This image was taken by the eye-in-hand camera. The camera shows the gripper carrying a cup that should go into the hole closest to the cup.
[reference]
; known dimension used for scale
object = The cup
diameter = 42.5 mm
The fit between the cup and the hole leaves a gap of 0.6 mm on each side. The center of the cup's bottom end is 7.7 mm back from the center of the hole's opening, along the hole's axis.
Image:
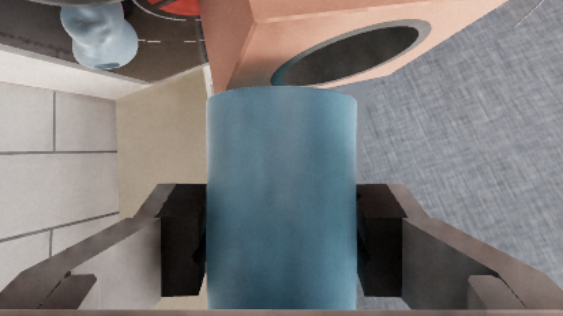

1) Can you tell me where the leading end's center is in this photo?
[281, 103]

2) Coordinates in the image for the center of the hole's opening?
[349, 60]

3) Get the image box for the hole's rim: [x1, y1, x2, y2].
[282, 26, 418, 85]

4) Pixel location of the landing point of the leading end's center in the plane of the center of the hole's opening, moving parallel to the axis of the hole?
[274, 78]

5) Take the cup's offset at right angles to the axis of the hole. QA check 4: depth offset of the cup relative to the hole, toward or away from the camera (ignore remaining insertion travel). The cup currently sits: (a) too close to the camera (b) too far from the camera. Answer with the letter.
a

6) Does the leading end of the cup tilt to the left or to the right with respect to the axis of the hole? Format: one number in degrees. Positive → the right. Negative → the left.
+15

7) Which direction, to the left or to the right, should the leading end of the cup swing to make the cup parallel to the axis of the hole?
left
